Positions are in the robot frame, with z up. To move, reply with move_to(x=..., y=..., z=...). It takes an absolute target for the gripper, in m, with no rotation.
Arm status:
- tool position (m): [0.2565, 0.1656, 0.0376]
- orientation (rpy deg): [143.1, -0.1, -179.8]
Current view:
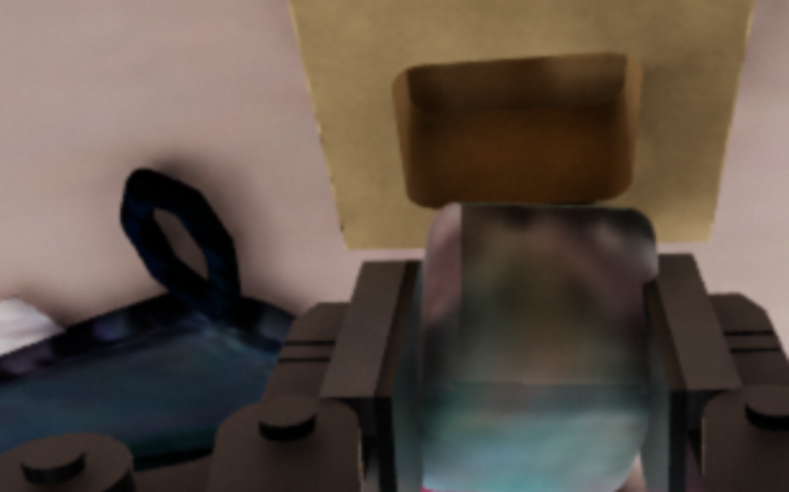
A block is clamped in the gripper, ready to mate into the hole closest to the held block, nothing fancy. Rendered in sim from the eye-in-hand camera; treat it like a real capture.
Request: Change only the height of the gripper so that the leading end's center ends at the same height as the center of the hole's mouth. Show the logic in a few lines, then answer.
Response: Now at [0.2565, 0.1656, 0.0376]
Move by [0.0000, 0.0000, -0.0102]
x: 0.2565 + 0.0000 = 0.2565
y: 0.1656 + 0.0000 = 0.1656
z: 0.0376 - 0.0102 = 0.0274
Answer: move_to(x=0.2565, y=0.1656, z=0.0274)
